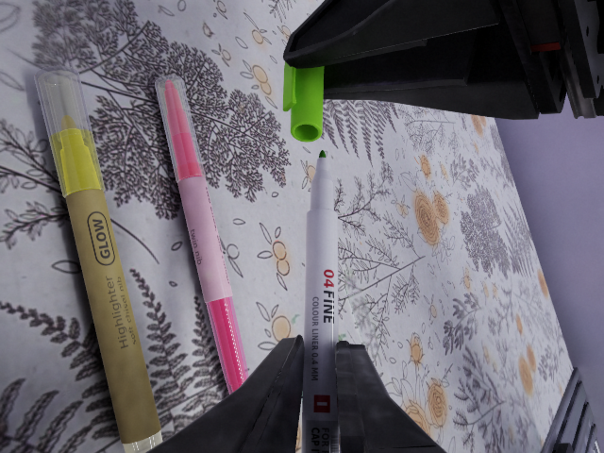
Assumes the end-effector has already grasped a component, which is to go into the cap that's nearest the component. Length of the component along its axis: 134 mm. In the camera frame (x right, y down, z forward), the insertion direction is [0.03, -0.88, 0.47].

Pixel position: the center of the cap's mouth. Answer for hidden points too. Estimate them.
(306, 132)

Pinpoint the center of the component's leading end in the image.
(322, 150)

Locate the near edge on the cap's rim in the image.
(306, 124)

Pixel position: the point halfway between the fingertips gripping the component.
(317, 338)

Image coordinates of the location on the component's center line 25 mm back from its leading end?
(321, 218)

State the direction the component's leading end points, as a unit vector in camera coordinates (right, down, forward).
[0.02, -0.93, 0.35]

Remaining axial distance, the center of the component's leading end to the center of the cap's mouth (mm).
7.4 mm

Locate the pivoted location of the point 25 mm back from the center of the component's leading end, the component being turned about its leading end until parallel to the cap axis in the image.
(321, 214)

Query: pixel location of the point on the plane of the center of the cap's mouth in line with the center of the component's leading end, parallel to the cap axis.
(322, 133)

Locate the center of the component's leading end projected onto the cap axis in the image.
(305, 149)

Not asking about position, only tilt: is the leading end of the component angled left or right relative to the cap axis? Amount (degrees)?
1 degree left

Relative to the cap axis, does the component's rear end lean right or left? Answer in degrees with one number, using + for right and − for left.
+1

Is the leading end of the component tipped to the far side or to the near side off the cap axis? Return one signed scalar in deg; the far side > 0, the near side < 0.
-7

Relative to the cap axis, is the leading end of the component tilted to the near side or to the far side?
near side
